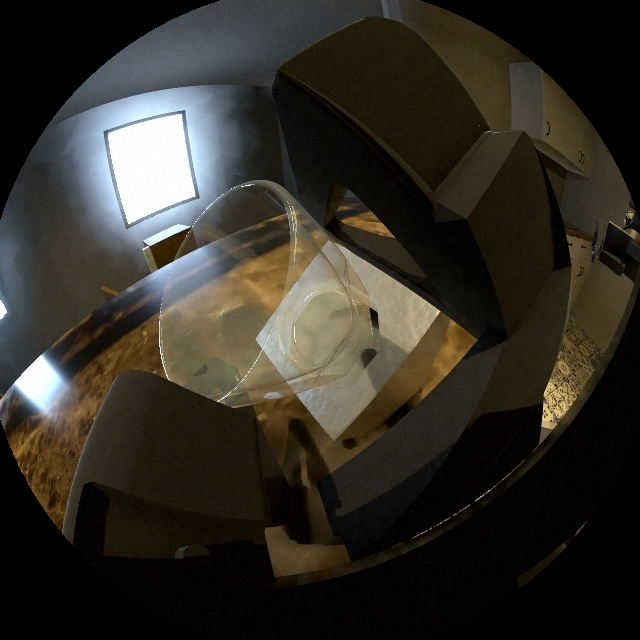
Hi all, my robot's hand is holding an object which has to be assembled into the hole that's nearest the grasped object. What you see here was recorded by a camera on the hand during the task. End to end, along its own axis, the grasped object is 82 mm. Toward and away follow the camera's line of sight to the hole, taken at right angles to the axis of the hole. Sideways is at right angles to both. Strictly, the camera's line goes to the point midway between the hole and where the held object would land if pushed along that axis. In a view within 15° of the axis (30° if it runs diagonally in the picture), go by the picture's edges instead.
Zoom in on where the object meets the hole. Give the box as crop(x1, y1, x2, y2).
crop(140, 180, 440, 480)
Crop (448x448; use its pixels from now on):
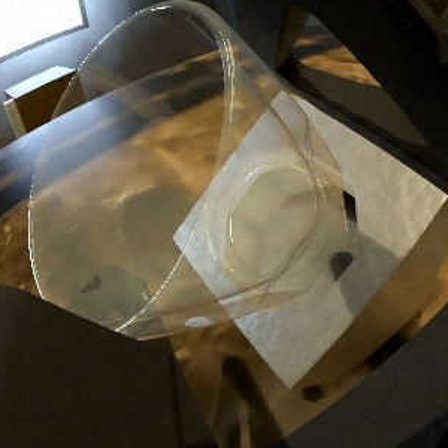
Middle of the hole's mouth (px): x=284, y=233
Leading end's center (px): x=277, y=218
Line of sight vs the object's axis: 31°
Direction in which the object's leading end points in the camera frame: [0.51, 0.19, 0.84]
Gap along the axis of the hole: 16.4 mm
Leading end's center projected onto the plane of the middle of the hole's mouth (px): x=296, y=230
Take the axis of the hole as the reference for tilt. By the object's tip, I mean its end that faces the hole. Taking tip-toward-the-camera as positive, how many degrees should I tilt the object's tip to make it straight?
7 degrees
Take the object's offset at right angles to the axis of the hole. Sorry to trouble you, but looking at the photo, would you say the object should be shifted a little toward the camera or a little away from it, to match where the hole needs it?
away
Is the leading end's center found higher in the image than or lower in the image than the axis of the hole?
Higher
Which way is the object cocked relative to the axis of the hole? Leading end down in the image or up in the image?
Up
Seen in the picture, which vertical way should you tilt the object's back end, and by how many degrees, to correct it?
Up, 6°
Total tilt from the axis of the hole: 9°
